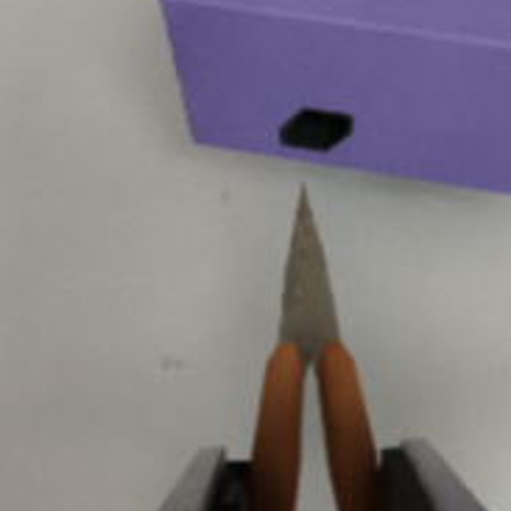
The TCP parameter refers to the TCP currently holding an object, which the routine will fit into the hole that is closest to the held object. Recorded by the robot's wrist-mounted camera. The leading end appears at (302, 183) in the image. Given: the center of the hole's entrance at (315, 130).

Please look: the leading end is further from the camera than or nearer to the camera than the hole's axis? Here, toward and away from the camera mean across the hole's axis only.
nearer

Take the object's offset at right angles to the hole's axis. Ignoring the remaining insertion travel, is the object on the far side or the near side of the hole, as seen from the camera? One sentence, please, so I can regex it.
It is on the near side.
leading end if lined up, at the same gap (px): (299, 190)
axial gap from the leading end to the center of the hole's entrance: 12.5 mm

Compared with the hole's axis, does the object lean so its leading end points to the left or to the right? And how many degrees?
left, 16°

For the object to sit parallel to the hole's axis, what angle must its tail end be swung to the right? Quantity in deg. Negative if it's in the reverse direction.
-16
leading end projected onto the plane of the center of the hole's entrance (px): (318, 123)

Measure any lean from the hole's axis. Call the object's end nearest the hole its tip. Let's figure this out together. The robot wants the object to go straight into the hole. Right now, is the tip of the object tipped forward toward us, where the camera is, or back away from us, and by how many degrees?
Forward toward us, 8 degrees.

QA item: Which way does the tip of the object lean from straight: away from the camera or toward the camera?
The tip leans 8° toward the camera.
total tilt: 18°
